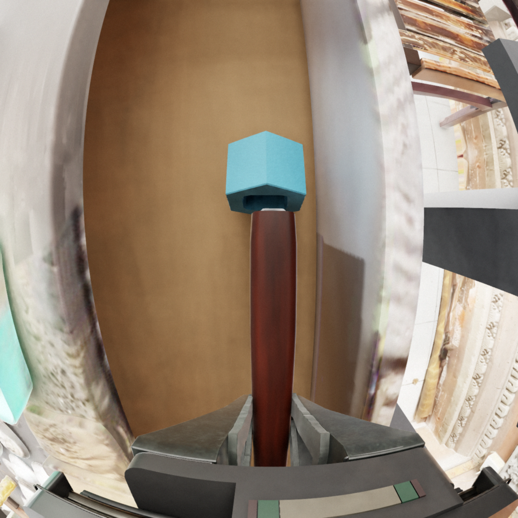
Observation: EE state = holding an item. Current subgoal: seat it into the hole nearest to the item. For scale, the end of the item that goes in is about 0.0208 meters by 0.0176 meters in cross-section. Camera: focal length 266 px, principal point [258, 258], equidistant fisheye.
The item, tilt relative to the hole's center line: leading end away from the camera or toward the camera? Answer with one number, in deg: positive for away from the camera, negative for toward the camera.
0
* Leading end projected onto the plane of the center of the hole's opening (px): [272, 197]
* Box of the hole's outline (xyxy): [242, 195, 289, 210]

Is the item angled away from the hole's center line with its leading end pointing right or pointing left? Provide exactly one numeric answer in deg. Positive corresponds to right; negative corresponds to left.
+1

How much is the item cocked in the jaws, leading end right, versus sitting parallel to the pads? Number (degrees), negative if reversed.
0
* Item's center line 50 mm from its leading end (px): [272, 317]
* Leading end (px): [272, 211]

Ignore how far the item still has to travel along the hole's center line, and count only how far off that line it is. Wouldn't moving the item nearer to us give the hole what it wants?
No
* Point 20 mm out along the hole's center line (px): [265, 240]
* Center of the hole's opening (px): [265, 203]
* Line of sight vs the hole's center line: 68°
